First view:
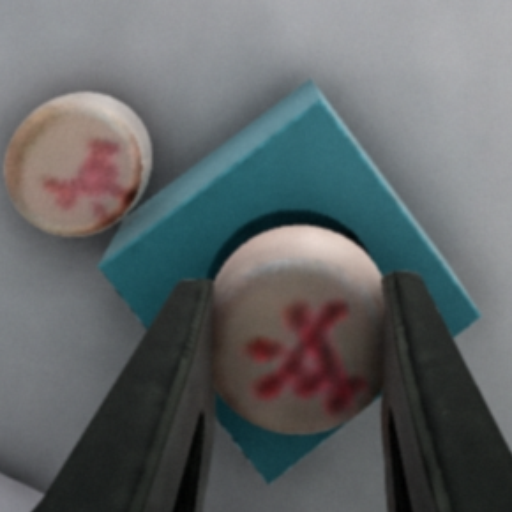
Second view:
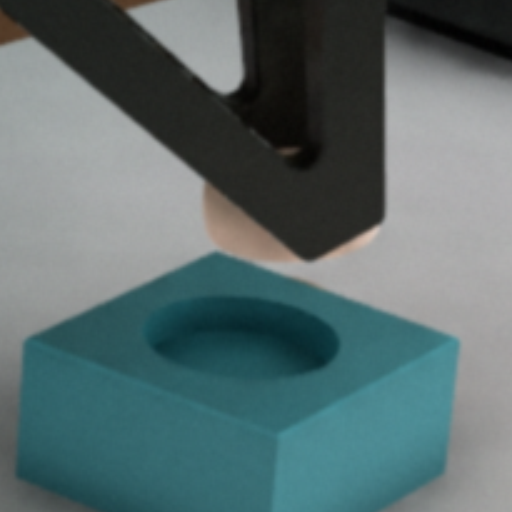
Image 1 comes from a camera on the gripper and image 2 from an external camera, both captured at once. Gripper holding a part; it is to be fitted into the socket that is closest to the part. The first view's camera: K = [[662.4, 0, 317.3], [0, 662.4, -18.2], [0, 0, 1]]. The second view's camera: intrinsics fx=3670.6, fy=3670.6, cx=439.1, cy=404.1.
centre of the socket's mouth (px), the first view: (291, 296)
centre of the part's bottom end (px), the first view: (299, 305)
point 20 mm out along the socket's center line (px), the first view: (298, 364)
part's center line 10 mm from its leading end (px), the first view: (298, 350)
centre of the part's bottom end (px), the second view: (292, 235)
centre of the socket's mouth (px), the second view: (241, 336)
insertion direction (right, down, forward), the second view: [-0.10, 0.90, 0.42]
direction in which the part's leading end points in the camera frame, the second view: [0.01, 0.92, 0.39]
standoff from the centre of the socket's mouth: 17 mm
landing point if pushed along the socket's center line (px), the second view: (283, 335)
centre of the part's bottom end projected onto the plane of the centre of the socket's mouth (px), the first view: (294, 258)
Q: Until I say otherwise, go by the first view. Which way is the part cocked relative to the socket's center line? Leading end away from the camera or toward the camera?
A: toward
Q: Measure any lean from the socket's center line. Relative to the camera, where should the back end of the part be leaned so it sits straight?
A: Toward the camera
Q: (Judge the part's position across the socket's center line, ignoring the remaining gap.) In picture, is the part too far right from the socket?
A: Yes
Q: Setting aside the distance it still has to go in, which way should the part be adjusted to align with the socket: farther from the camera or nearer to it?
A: Farther
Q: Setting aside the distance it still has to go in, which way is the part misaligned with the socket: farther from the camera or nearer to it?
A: Nearer
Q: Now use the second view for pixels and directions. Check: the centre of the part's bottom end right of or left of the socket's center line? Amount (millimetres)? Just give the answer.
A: 6 mm right
